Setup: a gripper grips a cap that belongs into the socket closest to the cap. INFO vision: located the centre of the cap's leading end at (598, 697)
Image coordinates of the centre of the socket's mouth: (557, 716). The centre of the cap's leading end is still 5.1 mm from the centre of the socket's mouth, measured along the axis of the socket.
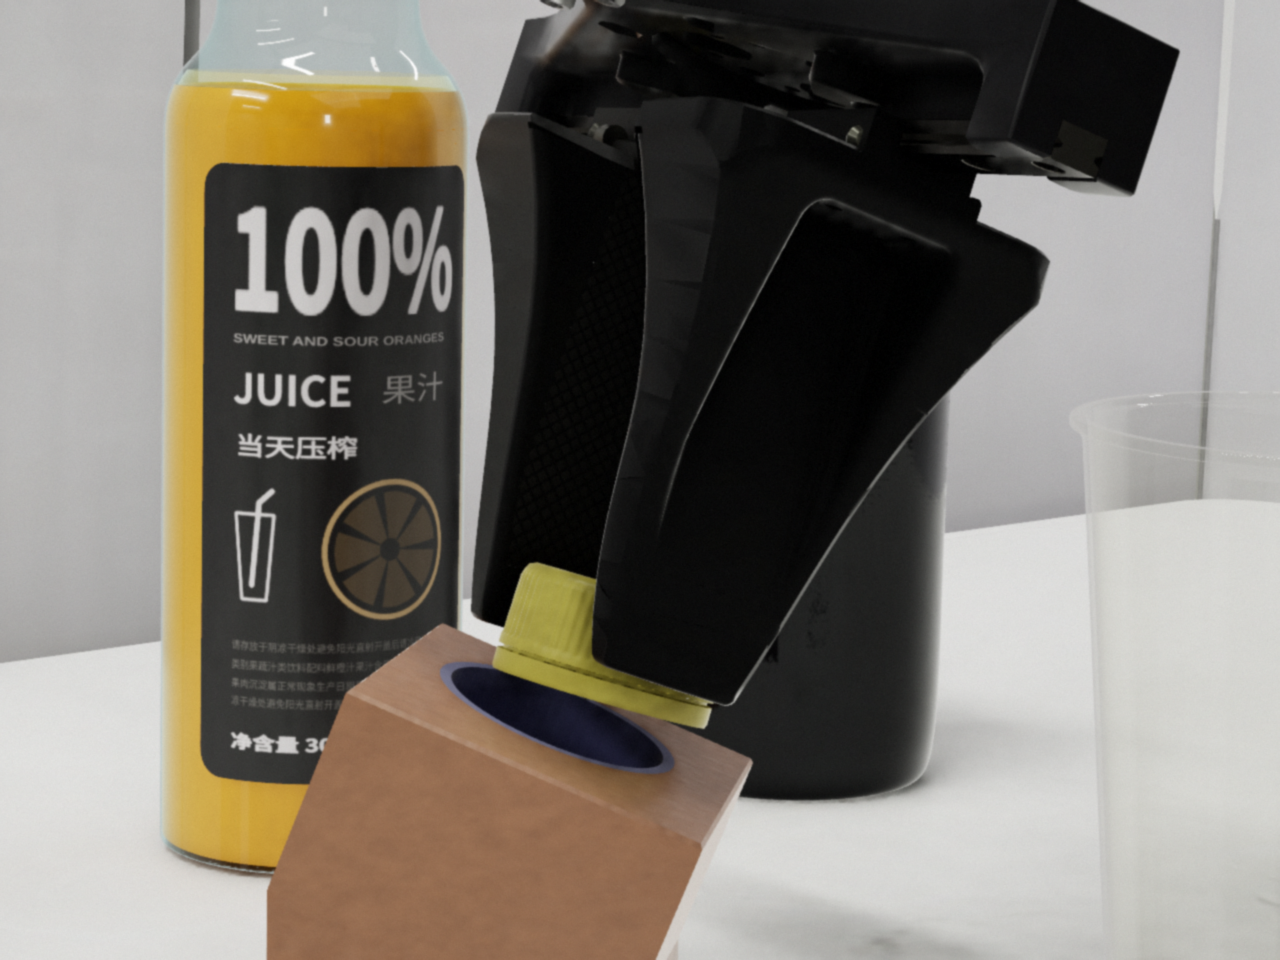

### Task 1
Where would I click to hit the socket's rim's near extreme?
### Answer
(546, 743)

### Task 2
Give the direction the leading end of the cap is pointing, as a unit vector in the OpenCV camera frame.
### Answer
[-0.28, 0.96, -0.03]

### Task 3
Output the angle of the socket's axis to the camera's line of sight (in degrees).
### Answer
76°

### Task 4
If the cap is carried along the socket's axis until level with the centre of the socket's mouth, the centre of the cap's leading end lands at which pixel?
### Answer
(584, 730)

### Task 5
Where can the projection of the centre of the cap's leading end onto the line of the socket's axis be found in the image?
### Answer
(571, 683)

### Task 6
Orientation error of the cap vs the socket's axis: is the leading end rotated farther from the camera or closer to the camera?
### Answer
Closer

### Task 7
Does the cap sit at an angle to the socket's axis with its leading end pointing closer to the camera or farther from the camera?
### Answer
Closer

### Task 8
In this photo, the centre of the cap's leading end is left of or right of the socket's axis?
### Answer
Right

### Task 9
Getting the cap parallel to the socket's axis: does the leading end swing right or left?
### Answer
Left

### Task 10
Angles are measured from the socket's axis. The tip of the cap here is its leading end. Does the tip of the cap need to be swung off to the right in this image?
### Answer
No.

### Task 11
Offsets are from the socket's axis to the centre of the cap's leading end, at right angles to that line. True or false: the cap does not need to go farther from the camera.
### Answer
False

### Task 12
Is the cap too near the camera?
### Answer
Yes
